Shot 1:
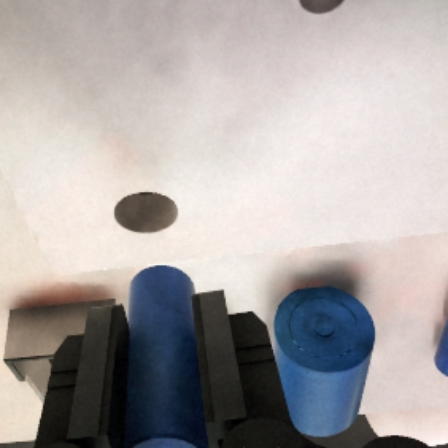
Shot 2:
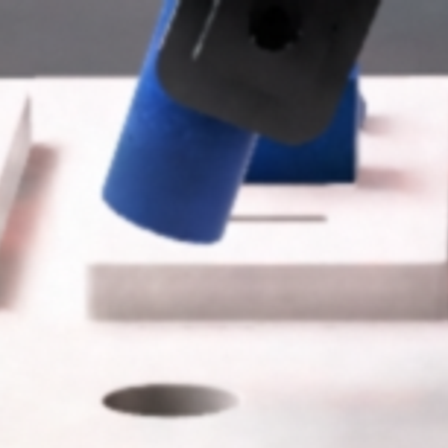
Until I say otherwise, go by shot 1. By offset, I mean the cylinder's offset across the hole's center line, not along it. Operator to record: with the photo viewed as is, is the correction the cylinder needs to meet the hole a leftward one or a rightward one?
Leftward
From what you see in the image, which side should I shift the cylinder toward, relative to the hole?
The left
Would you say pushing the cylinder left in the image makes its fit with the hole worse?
No
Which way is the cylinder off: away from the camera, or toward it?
away
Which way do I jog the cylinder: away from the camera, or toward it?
toward
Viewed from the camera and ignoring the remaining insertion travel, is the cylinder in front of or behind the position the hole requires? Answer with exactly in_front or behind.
behind
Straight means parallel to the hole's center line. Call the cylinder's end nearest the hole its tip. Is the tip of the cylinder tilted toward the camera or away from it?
away
